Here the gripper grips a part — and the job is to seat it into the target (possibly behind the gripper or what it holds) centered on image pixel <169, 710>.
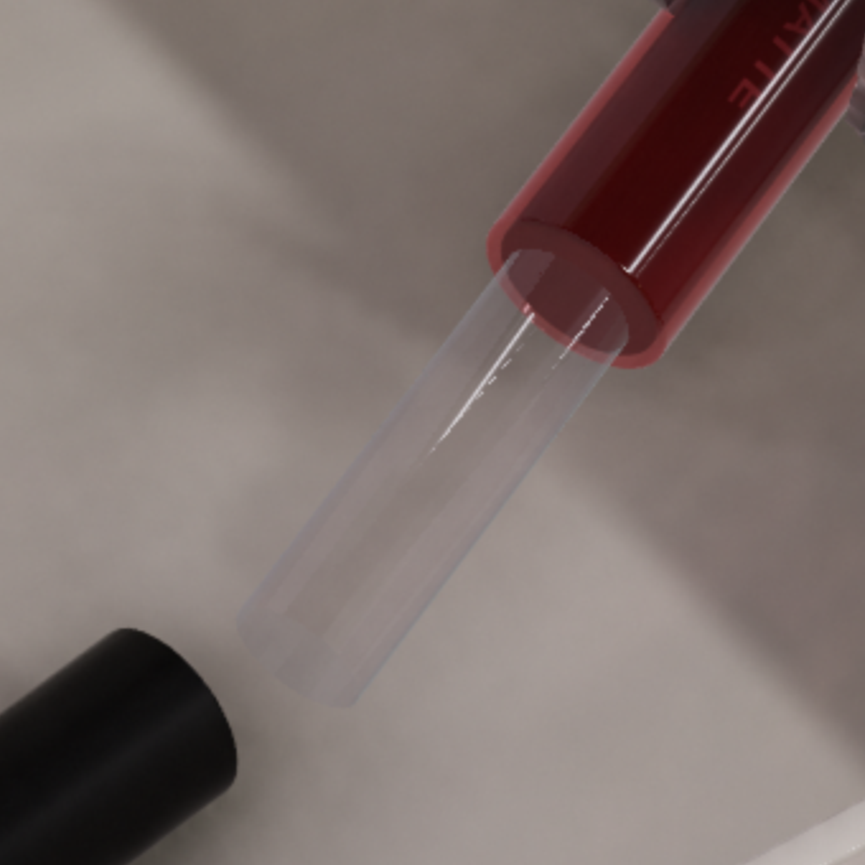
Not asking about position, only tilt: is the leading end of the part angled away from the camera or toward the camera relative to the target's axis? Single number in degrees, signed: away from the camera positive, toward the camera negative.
+6
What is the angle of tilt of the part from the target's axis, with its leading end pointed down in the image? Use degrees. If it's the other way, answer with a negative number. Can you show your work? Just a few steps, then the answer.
Leading end at [296, 658]
50 mm back along its center line: [691, 141]
If it were straight, that would be at [781, 294]
The difference has a component of 176.1 px up in the image
At about 14.01 px/mm, that's 176.1 / 14.01 = 12.6 mm
Its back end leans asin(12.6 / 50) = 15° that way, so its leading end points down in the image
=> +15
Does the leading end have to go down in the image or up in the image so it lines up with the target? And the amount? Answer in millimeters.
Up, 2.3 mm
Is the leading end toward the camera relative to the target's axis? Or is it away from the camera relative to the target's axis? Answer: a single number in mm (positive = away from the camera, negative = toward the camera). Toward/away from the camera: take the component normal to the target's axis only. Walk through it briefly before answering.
Leading end at [296, 658], target at [169, 710]
Gap along the axis ≈ 8.9 mm
Pushed straight in, it lands at [204, 727]
Its miss has a component of 18.6 px toward the camera
Scale that way ≈ 7.0 px/mm
Offset = 18.6 / 7.0 = 2.7 mm
=> -2.7
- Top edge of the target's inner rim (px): [117, 641]
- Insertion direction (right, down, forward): [-0.70, 0.54, -0.46]
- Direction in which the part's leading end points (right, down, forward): [-0.56, 0.75, -0.35]
